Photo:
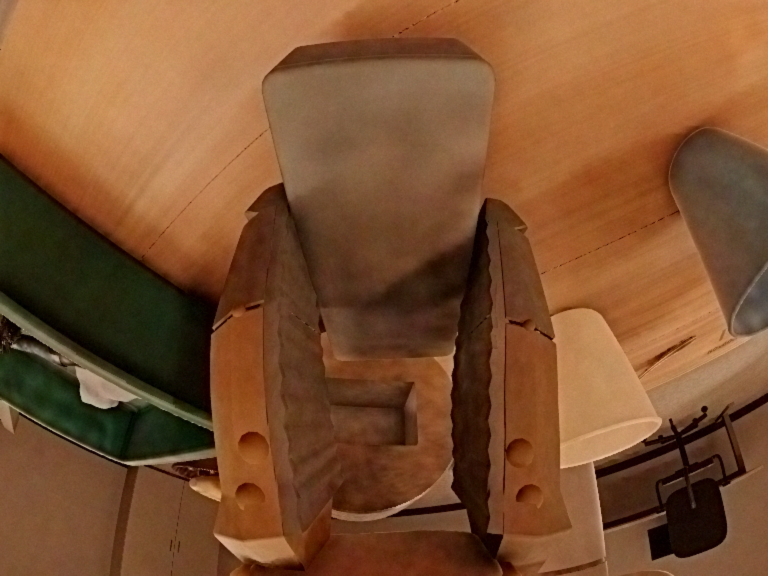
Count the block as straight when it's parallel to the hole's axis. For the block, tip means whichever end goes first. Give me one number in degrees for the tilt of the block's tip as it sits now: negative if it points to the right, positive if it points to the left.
-9°
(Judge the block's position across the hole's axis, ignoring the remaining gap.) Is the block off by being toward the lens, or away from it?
Away from the lens, 32 mm.
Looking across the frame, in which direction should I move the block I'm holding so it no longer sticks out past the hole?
To the left.
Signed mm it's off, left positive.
-8 mm
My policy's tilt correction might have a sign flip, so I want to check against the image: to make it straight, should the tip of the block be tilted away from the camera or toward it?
The tip should be tilted toward the camera.
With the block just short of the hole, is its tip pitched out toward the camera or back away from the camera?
Back away from the camera
